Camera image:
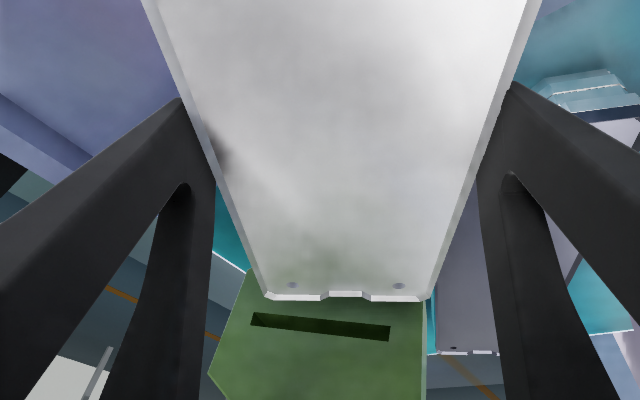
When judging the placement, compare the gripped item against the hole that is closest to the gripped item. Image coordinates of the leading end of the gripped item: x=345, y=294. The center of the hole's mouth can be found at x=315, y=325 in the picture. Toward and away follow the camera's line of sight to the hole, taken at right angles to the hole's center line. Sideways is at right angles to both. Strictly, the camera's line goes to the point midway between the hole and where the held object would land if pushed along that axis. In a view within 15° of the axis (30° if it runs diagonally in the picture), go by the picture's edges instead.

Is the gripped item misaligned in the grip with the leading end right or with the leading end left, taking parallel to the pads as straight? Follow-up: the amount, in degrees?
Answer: 0°

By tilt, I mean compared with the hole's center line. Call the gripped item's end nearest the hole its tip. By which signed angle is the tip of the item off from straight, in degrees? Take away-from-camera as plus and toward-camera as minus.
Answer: +6°

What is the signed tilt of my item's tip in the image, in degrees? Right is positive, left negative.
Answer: -9°

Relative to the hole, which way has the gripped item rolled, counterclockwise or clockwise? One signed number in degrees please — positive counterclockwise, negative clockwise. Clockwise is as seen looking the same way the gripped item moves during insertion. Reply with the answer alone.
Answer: 10

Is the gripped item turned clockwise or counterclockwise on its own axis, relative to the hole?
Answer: Counterclockwise

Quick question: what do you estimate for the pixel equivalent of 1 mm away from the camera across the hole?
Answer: 2.6

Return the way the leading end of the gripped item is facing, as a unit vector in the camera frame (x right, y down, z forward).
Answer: [0.07, 0.66, 0.75]

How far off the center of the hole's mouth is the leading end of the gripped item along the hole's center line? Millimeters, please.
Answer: 17 mm

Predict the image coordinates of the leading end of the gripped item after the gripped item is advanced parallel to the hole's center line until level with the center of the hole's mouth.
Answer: x=355, y=317

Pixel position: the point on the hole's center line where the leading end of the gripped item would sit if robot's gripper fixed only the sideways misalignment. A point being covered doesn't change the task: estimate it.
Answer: x=302, y=304

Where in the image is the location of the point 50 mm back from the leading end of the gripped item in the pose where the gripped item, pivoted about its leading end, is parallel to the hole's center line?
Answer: x=299, y=187
